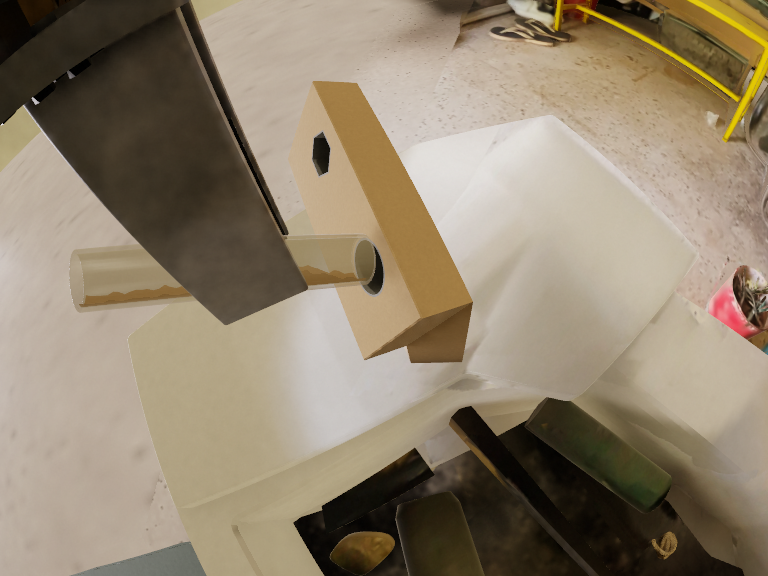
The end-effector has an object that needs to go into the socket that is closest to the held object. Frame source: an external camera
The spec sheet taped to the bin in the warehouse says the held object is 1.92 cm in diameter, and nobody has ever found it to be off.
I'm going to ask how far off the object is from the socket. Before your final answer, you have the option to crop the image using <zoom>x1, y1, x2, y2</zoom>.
<zoom>280, 160, 440, 320</zoom>
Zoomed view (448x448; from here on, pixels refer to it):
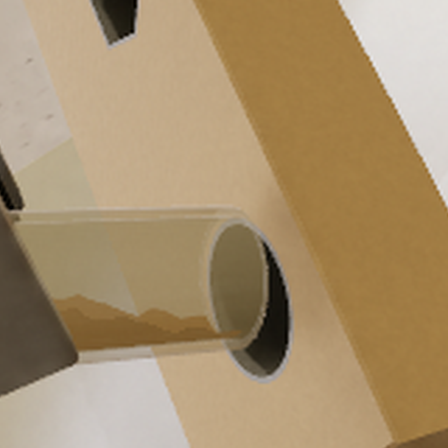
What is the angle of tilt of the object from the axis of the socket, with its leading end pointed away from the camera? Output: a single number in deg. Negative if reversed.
+1
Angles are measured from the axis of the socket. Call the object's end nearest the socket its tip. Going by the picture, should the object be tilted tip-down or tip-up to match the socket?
tip-up
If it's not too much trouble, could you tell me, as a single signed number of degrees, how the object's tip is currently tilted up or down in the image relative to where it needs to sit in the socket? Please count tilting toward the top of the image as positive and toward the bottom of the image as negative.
-7°
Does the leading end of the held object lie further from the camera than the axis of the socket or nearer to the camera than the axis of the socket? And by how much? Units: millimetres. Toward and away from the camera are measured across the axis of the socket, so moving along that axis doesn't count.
Nearer, 9 mm
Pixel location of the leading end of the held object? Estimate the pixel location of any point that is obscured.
(232, 277)
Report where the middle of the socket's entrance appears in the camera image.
(247, 301)
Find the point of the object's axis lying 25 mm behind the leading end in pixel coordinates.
(53, 288)
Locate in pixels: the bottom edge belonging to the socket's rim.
(263, 377)
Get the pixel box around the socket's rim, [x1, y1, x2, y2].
[210, 224, 289, 377]
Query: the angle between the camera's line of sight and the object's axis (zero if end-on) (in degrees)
61°
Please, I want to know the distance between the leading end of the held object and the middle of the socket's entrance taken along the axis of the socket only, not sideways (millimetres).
6 mm
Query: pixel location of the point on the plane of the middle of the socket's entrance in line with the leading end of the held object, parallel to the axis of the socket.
(273, 269)
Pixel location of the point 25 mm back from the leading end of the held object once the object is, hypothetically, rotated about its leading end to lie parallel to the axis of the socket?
(56, 313)
